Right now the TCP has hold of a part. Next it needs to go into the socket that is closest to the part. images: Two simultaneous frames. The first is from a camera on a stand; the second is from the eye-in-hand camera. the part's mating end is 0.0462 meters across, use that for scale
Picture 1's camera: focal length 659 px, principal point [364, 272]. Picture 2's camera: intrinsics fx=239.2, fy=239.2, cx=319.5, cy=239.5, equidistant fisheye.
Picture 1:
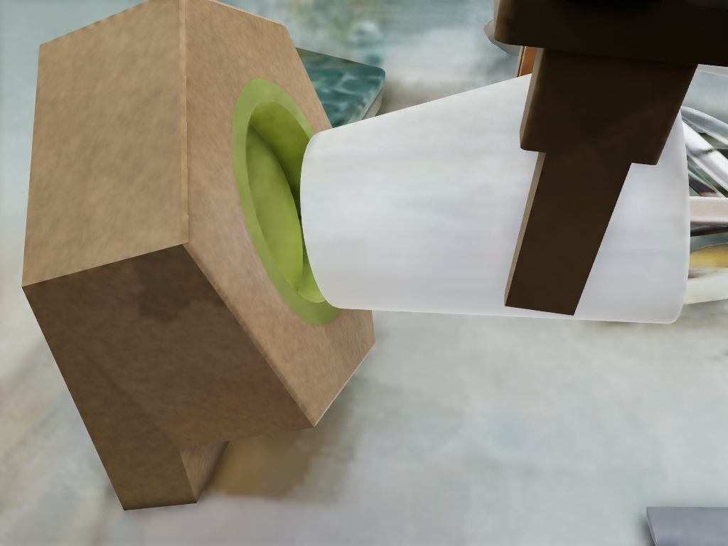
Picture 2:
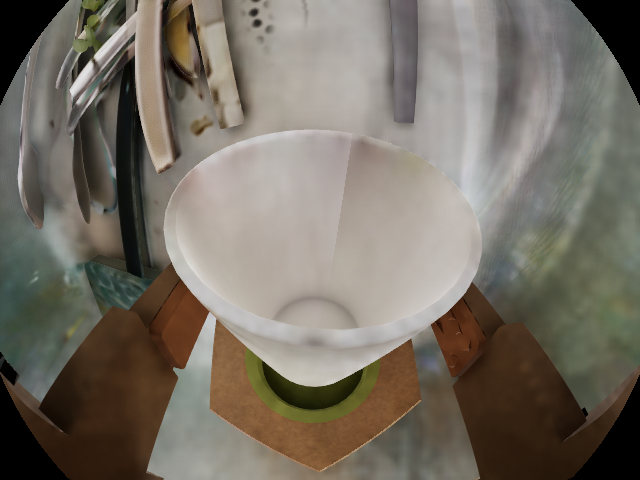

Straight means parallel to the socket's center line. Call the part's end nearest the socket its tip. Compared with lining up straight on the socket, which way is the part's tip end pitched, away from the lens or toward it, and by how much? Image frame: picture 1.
Toward the lens, 2°

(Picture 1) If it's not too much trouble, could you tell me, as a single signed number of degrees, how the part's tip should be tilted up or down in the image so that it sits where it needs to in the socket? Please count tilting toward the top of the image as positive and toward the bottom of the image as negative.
-8°

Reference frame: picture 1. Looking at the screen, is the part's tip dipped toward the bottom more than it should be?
No

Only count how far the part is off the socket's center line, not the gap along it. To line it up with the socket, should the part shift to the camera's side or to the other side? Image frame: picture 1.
the camera's side

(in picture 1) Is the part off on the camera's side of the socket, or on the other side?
the other side

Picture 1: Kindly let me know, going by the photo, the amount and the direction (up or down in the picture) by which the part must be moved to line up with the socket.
Up, 6.5 mm

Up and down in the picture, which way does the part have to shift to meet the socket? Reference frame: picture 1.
Up
